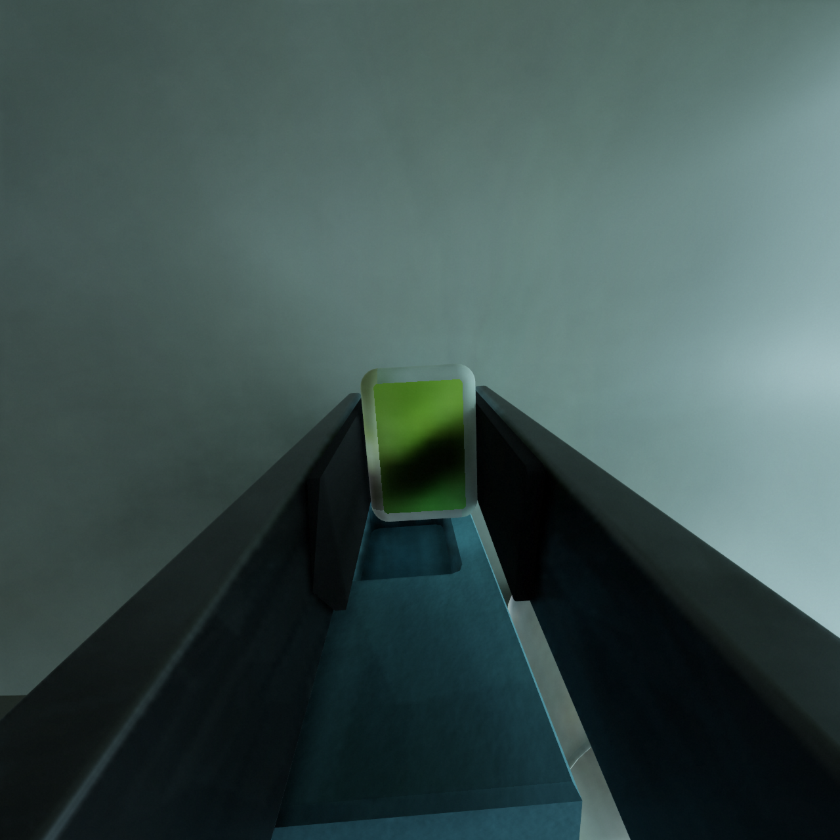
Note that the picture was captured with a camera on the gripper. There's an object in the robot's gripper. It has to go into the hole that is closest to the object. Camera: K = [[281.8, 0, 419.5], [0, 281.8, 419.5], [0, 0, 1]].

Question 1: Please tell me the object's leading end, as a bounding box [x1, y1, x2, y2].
[376, 456, 474, 525]

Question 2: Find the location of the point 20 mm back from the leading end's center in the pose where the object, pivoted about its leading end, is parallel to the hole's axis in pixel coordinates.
(419, 431)

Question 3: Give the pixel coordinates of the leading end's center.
(422, 481)

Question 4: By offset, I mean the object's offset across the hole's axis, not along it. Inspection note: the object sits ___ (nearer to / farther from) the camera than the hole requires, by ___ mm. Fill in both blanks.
Farther from, 4 mm

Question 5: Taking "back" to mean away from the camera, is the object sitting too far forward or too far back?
too far back

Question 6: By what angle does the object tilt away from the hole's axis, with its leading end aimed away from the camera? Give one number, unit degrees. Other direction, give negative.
-1

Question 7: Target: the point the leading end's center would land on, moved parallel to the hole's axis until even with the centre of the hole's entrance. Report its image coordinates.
(424, 505)

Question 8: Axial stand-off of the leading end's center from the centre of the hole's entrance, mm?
10 mm

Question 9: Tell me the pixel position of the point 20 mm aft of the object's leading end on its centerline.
(419, 430)
